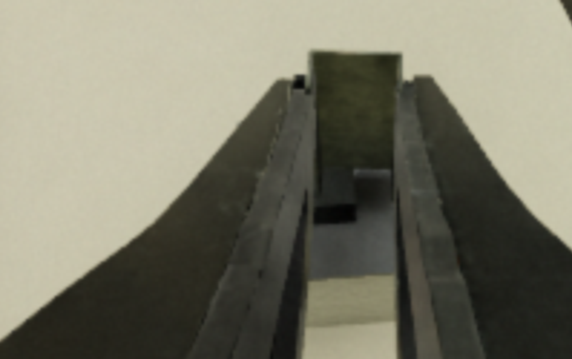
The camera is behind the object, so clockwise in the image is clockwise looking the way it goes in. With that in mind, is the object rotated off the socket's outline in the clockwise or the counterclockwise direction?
It's rotated off in the clockwise direction.
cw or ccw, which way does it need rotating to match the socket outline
ccw
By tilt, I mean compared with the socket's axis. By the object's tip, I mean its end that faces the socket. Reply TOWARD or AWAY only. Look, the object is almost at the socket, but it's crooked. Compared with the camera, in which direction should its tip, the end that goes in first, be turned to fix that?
AWAY
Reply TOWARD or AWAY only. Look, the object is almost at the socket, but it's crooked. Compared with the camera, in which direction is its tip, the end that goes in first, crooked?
TOWARD
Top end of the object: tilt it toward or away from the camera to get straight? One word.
toward
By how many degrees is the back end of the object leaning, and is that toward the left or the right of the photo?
3°, toward the right.
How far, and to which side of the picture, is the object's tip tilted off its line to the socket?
3° to the left
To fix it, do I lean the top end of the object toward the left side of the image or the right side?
Left side
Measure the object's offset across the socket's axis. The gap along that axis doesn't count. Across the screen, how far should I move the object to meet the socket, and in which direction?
8.3 mm to the left
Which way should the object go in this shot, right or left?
It should go left.
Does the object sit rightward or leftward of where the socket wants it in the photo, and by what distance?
Rightward, 8.3 mm
